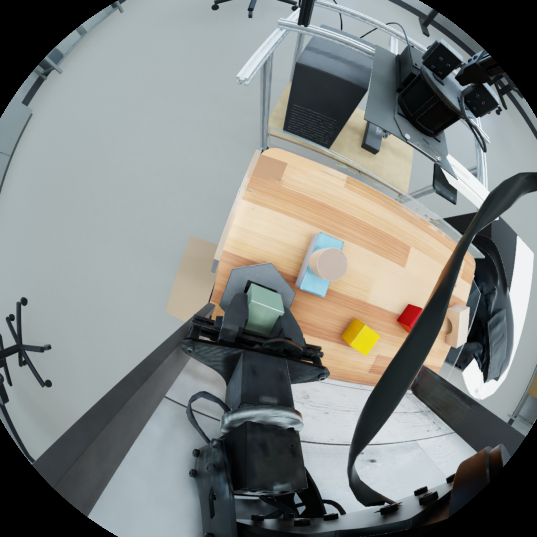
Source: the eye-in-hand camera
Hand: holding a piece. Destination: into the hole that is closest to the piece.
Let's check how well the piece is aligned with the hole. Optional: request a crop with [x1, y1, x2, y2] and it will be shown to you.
[210, 240, 310, 340]
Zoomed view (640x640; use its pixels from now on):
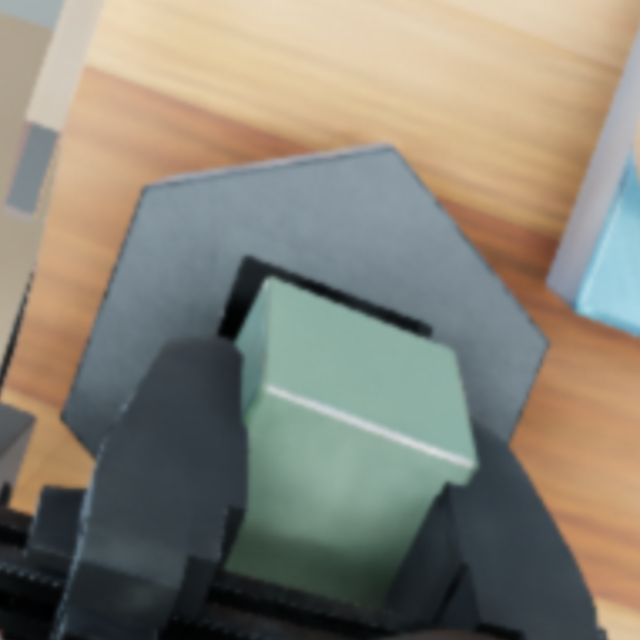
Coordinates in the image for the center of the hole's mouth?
(303, 383)
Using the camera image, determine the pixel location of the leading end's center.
(319, 393)
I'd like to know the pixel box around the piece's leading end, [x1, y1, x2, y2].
[186, 273, 456, 501]
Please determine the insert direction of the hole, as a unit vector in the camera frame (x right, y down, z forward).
[-0.04, -0.05, 1.00]
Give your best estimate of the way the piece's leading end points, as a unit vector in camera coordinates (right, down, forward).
[-0.05, -0.40, 0.91]
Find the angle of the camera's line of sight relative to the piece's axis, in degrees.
33
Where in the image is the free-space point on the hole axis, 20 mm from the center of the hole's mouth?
(301, 412)
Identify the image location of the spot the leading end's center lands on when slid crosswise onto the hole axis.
(302, 396)
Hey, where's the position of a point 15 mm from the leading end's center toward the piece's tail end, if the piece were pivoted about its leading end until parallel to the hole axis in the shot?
(318, 416)
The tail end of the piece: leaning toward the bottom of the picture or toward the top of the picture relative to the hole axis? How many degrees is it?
21° down
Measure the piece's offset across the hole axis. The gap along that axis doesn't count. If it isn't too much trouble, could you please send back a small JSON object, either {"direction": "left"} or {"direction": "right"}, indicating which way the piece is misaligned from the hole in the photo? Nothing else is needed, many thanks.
{"direction": "right"}
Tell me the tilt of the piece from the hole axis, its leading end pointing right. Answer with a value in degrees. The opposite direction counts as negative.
-1
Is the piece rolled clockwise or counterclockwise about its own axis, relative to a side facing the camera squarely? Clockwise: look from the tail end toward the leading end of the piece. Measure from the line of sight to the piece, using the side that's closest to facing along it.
Clockwise
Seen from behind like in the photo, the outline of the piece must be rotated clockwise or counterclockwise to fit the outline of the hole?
counterclockwise
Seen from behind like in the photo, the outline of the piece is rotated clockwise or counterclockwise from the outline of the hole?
clockwise
